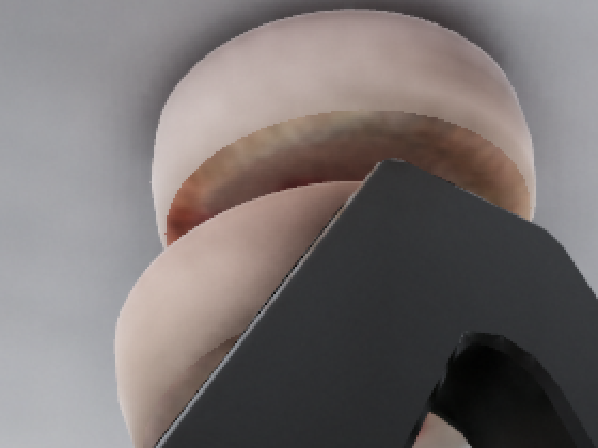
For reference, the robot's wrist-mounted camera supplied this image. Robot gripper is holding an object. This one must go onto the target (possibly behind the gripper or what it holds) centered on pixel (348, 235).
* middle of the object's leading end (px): (299, 295)
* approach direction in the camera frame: [-0.04, -0.72, 0.69]
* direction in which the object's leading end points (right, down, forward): [-0.21, -0.68, 0.70]
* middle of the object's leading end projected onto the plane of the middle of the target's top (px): (296, 260)
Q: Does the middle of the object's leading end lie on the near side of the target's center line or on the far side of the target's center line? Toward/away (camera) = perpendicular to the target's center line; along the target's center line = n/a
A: far side
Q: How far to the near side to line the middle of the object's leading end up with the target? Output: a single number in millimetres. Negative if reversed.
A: 2.4
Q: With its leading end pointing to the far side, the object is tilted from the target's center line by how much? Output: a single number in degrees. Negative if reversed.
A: 1
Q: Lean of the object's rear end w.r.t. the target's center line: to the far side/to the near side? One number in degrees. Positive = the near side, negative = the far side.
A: 1
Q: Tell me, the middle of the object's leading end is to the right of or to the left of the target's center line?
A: left
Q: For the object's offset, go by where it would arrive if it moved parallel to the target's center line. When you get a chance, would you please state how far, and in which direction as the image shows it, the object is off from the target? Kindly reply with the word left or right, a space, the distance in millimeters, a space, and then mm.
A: left 3.7 mm
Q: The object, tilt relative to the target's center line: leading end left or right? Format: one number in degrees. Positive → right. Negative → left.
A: -10
